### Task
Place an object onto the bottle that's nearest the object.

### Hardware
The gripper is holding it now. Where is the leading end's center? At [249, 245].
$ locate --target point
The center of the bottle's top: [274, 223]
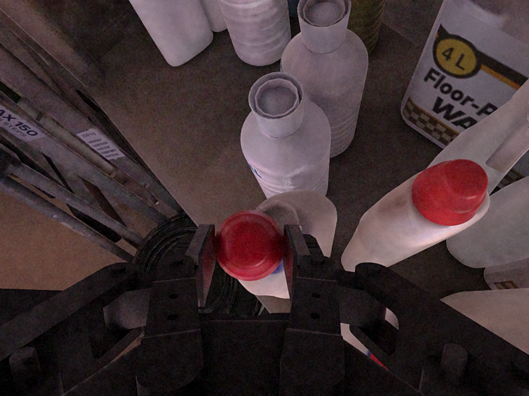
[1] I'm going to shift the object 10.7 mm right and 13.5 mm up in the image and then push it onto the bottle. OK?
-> Not yet. Swing the object's upper end 10° left and 9° up in the image, pivoting on its leading end. Then make that move, and slide it straight on.
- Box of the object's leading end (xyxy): [214, 210, 284, 280]
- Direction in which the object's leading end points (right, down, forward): [-0.01, 0.14, 0.99]
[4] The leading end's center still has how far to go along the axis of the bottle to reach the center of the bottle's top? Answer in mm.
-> Unclear when looking along the axis: about 0 to 18 mm. A look from the side would settle it.
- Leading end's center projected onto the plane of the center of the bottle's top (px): [254, 248]
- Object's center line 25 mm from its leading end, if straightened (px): [237, 236]
